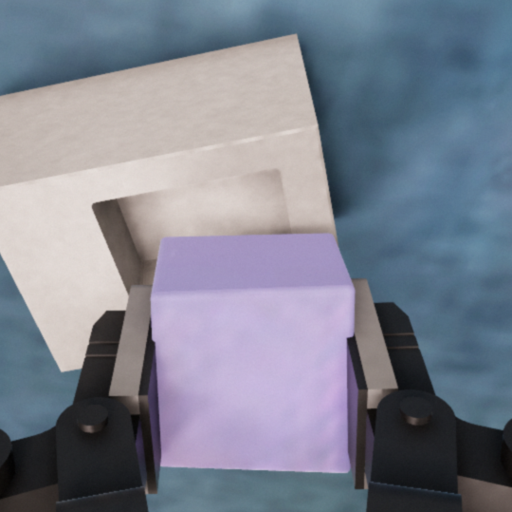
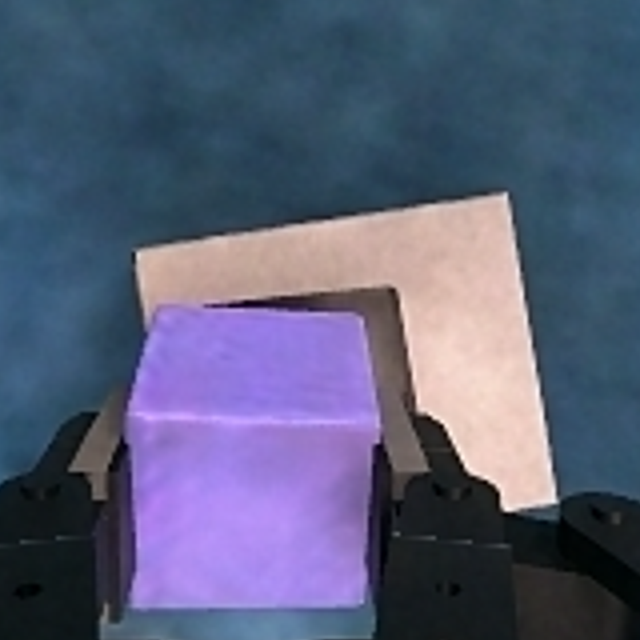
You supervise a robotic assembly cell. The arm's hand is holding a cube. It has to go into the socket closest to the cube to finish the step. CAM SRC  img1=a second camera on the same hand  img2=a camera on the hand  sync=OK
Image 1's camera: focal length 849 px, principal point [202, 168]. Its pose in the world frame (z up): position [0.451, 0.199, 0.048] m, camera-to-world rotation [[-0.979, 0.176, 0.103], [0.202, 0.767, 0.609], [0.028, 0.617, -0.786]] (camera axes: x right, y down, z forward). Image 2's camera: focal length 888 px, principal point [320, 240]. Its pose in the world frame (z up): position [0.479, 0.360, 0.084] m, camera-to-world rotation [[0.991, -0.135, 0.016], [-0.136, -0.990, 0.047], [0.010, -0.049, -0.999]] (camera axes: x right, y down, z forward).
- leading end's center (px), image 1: [248, 311]
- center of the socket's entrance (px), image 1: [203, 252]
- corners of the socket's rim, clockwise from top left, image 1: [90, 203], [278, 167], [305, 295], [138, 324]
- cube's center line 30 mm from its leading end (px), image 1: [250, 369]
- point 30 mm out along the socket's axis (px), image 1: [207, 351]
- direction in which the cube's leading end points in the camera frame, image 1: [0.04, -0.20, 0.98]
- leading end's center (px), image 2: [257, 389]
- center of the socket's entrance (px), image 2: [308, 393]
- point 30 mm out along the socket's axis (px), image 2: [308, 414]
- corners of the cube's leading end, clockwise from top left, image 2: [151, 302], [365, 306], [354, 469], [157, 468]
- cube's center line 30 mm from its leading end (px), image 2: [253, 498]
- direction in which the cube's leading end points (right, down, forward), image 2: [-0.04, -0.40, 0.91]
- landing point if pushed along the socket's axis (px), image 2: [262, 379]
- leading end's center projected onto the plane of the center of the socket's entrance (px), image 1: [243, 257]
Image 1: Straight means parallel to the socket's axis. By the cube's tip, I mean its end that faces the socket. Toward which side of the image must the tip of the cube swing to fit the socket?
Left
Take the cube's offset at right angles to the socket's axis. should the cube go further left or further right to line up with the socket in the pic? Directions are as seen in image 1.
further left
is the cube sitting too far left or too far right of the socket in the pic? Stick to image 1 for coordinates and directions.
too far right
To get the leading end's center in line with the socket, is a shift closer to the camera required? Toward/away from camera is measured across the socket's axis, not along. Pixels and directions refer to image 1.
yes
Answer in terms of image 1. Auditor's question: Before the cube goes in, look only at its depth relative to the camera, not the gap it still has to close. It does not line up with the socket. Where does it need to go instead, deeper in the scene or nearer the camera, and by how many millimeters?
Nearer the camera, 3 mm
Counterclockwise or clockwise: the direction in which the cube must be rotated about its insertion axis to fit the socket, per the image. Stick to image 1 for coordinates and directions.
counterclockwise
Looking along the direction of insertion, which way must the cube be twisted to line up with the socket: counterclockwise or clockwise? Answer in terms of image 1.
counterclockwise
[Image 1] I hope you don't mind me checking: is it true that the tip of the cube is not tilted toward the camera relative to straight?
Yes
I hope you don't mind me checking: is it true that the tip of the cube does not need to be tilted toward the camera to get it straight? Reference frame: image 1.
No
